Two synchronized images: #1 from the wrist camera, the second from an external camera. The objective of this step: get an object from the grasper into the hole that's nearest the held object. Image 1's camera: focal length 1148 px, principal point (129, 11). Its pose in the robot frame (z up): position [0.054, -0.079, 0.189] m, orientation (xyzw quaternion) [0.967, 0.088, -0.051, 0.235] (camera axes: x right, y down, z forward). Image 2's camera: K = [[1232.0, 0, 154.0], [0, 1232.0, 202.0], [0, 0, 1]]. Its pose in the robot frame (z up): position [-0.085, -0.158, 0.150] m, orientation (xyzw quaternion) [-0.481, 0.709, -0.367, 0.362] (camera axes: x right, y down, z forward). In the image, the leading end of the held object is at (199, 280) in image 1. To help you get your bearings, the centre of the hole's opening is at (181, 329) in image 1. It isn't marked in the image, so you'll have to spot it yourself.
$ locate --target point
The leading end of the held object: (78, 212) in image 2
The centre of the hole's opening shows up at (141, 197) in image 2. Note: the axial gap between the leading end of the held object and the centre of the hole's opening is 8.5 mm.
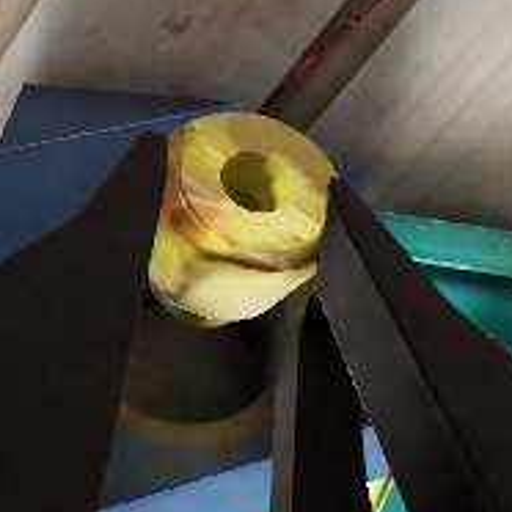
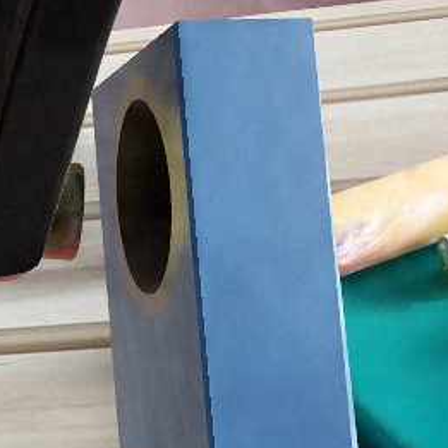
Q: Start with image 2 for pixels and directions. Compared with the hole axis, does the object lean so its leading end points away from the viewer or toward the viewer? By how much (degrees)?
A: toward, 6 deg
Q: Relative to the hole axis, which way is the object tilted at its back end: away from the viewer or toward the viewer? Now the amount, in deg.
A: away, 6 deg
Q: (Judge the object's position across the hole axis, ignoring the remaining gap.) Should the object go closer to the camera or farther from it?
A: Closer
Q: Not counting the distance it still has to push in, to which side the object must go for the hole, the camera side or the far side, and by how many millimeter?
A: To the camera side, 1.6 mm.
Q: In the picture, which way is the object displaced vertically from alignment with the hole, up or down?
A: Down
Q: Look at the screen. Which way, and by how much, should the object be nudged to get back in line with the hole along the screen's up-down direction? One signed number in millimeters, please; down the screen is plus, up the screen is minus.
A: -1.5 mm
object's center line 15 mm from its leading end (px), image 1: (235, 217)
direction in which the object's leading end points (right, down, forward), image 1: [-0.25, 0.67, 0.70]
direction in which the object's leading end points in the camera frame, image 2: [0.98, 0.06, 0.17]
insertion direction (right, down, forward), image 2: [0.96, -0.06, 0.28]
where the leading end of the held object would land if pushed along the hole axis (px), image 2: (139, 208)
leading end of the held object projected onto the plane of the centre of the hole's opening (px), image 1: (189, 318)
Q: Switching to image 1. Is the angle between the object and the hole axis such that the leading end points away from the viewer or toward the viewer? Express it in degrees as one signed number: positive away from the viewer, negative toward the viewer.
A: 3
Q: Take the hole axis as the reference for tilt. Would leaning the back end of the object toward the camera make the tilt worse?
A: Yes
